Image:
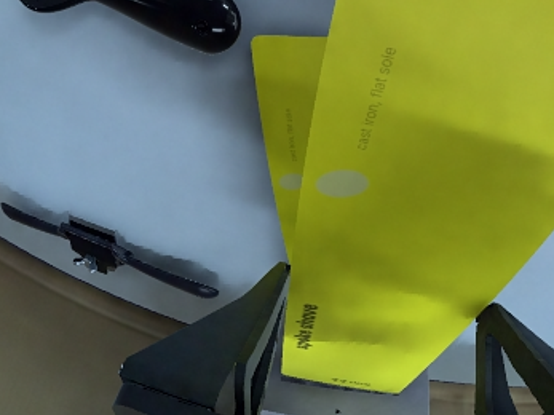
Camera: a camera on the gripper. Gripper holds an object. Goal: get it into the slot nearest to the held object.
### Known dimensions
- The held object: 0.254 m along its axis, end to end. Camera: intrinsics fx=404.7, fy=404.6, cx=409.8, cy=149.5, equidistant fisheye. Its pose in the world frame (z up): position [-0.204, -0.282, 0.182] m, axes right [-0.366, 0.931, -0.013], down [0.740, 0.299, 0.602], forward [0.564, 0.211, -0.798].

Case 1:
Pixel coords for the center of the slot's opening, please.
[340, 387]
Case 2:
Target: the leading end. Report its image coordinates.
[340, 385]
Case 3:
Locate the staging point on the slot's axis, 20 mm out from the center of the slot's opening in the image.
[343, 377]
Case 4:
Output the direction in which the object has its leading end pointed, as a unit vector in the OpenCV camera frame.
[-0.29, 0.73, 0.62]
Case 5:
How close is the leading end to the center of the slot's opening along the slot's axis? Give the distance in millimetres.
Hard to tell at this size: probably 0 to 19 mm. A closer look would help.
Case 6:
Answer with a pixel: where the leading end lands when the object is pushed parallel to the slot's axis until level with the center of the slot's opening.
[339, 386]
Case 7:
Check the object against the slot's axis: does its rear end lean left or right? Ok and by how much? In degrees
3° right
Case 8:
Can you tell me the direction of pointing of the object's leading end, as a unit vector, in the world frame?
[1.00, 0.08, -0.05]
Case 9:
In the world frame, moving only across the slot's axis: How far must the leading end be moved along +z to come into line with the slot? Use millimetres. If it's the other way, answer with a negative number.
0.5
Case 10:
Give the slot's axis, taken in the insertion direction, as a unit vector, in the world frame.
[0.99, 0.13, 0.00]
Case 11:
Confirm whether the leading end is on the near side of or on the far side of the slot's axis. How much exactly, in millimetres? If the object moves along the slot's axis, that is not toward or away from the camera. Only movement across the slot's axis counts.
0.5 mm to the far side
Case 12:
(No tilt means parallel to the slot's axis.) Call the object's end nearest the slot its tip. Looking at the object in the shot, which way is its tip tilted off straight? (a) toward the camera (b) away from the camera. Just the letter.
b
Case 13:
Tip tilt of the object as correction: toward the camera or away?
As correction, the tip should be tilted 2° toward the camera.
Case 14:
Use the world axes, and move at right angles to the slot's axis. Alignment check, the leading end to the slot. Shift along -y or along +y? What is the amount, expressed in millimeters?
0.1 mm +y
